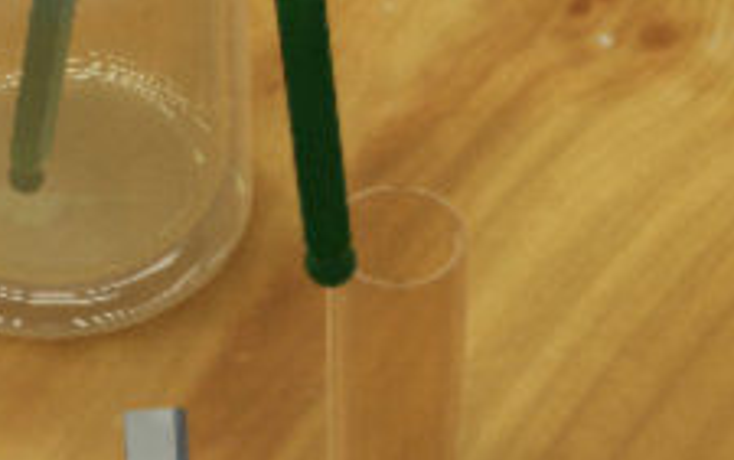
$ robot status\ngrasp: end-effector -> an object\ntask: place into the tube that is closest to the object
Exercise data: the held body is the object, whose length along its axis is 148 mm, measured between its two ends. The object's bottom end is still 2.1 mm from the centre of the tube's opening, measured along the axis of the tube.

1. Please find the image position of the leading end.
(332, 280)
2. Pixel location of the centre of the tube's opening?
(398, 235)
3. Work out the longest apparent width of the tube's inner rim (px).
122
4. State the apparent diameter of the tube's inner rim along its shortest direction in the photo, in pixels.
90
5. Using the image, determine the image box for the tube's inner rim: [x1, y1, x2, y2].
[337, 191, 458, 281]
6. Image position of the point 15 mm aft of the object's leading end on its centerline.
(317, 148)
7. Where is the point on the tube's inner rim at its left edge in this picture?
(337, 235)
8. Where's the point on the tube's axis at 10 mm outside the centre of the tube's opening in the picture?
(399, 156)
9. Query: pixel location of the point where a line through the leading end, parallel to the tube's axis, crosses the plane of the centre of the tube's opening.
(332, 296)
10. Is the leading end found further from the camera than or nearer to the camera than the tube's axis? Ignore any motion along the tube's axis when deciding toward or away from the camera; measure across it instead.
Nearer
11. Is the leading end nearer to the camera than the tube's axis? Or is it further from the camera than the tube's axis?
Nearer
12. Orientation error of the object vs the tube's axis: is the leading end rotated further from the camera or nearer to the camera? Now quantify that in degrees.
5° nearer
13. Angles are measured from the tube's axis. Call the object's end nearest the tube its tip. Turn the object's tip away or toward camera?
away
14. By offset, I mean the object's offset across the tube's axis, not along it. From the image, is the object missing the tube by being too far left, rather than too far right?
Yes
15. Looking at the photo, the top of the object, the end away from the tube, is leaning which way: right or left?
left
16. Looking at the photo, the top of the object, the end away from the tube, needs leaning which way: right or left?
right
